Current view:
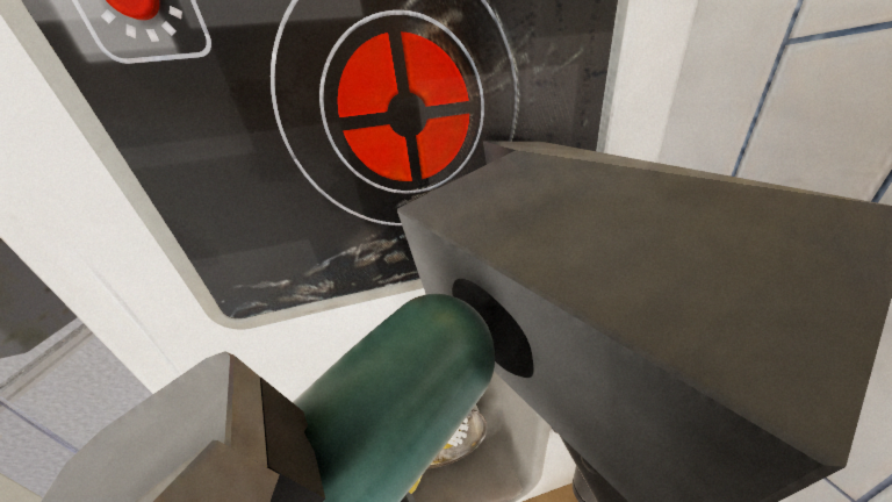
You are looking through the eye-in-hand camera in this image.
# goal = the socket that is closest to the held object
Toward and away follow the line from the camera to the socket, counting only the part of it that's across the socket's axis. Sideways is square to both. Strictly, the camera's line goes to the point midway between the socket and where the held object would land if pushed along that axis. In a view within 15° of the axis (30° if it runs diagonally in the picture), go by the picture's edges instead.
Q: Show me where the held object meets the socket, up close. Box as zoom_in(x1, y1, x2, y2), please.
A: zoom_in(210, 112, 600, 502)
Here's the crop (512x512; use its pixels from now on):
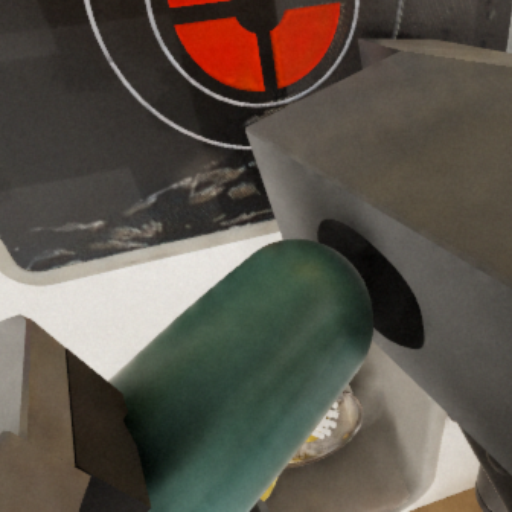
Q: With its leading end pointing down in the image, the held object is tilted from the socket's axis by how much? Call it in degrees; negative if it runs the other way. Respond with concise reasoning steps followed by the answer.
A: Leading end at [345, 264]
30 mm back along its center line: [198, 419]
If it were straight, that would be at [179, 391]
The difference has a component of 33.4 px down in the image
At about 7.89 px/mm, that's 33.4 / 7.89 = 4.2 mm
Its tail end leans asin(4.2 / 30) = 8° that way, so its leading end points up in the image
So: -8
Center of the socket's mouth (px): [365, 285]
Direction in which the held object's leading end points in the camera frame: [0.69, -0.59, 0.41]
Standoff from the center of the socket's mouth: 1.1 mm
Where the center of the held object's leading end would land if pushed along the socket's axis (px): [350, 260]
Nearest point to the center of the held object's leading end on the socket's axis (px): [361, 289]
